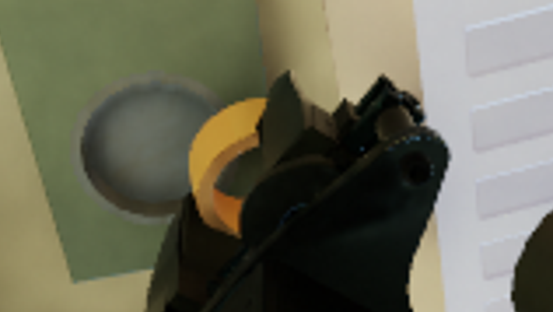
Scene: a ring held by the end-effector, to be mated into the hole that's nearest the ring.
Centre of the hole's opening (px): [156, 152]
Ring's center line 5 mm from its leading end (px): [261, 167]
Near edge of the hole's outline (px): [142, 83]
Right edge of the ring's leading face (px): [323, 143]
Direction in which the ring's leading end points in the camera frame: [-0.22, -0.59, 0.77]
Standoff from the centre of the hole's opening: 10.1 mm
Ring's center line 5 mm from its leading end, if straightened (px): [259, 164]
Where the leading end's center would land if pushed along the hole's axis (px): [252, 142]

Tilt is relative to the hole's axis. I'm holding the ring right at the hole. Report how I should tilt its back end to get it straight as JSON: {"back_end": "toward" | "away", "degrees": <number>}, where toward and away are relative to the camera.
{"back_end": "toward", "degrees": 12}

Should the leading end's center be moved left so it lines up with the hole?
Yes

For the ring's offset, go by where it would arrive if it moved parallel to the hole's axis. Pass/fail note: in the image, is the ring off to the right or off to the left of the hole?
Off to the right

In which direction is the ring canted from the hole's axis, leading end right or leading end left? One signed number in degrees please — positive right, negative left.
-4

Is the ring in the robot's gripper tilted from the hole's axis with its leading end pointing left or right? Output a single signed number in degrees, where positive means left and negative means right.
4
